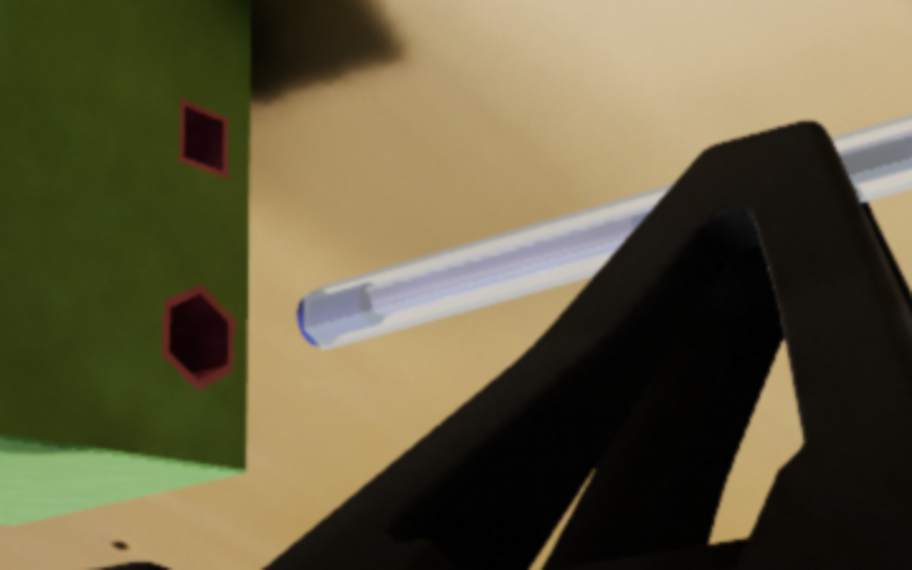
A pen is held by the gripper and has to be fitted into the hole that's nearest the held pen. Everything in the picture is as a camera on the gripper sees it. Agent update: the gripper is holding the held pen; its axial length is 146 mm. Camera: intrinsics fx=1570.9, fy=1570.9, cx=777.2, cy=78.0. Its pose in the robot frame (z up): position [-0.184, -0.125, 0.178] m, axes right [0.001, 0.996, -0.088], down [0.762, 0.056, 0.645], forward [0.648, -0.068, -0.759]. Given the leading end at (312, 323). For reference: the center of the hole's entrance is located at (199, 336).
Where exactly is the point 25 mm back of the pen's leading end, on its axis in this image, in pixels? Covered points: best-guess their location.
(483, 275)
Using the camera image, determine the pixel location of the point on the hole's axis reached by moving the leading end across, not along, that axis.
(317, 305)
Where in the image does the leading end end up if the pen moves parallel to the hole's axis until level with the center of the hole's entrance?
(194, 354)
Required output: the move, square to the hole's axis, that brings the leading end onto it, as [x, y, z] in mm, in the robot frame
[-0.4, -0.2, -2.7]
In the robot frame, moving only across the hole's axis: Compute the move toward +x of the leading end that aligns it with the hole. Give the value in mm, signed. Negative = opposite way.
-0.4
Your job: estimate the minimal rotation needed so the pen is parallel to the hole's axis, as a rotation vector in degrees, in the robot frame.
[1, 0, -1]
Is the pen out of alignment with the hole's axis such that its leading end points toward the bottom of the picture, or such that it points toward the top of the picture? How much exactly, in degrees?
down, 1 degree
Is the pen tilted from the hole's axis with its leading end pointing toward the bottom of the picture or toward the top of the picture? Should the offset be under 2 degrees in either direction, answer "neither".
neither
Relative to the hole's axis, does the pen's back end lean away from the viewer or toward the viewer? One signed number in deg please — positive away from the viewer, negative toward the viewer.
0
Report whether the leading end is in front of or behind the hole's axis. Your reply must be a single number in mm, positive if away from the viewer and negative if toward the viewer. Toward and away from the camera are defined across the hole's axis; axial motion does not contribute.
-1.7
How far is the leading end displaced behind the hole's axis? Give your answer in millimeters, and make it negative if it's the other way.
-1.7
